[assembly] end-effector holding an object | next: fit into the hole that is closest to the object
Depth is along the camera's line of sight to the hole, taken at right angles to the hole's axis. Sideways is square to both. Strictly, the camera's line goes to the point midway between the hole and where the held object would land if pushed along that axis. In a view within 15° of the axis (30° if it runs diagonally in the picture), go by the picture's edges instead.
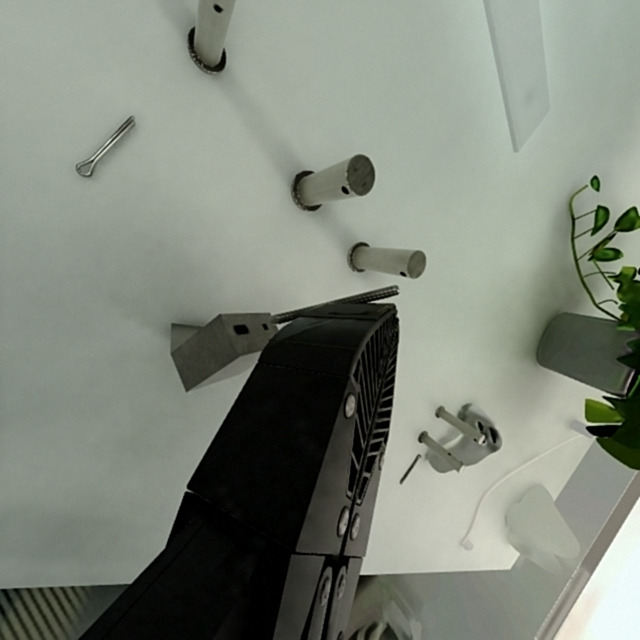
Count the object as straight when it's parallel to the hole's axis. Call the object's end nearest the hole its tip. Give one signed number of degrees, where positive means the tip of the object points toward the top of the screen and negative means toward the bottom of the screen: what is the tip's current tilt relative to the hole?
19
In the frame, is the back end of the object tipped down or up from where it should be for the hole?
down
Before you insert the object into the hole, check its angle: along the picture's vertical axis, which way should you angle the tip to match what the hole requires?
Down
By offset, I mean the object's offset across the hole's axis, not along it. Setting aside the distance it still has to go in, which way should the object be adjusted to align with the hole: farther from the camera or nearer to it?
Farther
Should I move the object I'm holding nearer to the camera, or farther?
I should move it farther.
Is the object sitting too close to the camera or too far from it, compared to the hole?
Too close
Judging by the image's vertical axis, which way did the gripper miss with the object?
Down
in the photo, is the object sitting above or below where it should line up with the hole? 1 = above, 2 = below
2
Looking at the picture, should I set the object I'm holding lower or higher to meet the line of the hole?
higher
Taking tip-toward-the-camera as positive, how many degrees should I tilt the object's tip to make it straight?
-3 degrees
